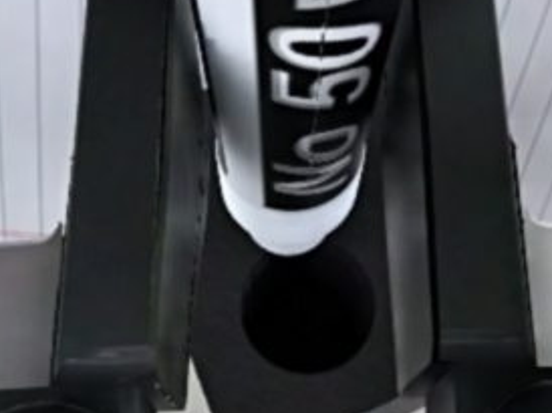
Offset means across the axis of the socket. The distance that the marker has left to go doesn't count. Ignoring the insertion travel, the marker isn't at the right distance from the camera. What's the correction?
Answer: Bring it closer to the camera.
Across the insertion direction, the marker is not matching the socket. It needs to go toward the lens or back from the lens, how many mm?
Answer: Toward the lens, 10.2 mm.
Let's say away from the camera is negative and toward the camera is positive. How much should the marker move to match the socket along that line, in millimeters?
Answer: +10.2 mm
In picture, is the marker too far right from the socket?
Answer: No
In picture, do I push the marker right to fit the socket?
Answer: Yes
